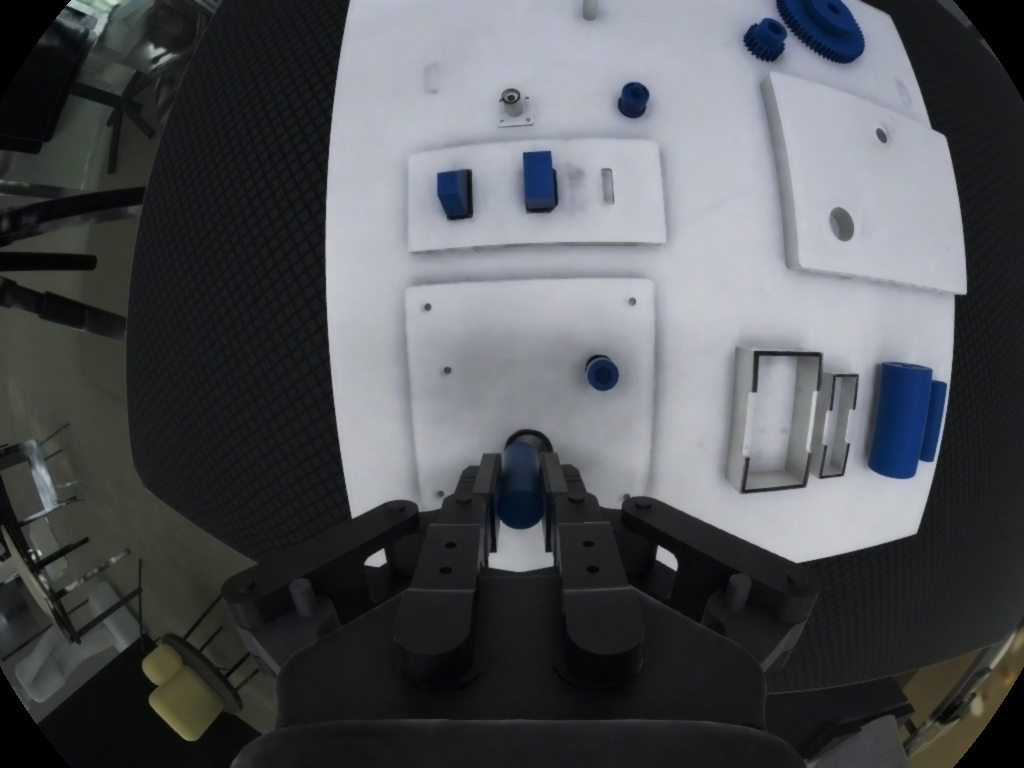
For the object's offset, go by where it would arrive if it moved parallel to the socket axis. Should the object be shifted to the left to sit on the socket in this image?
No
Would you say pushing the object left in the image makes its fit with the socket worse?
Yes
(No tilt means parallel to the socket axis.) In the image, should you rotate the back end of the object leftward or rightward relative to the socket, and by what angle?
Leftward, 6°
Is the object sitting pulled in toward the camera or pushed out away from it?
Pushed out away from the camera, 1.6 mm.
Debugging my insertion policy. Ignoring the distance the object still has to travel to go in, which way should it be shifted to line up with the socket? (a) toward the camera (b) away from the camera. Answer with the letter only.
a
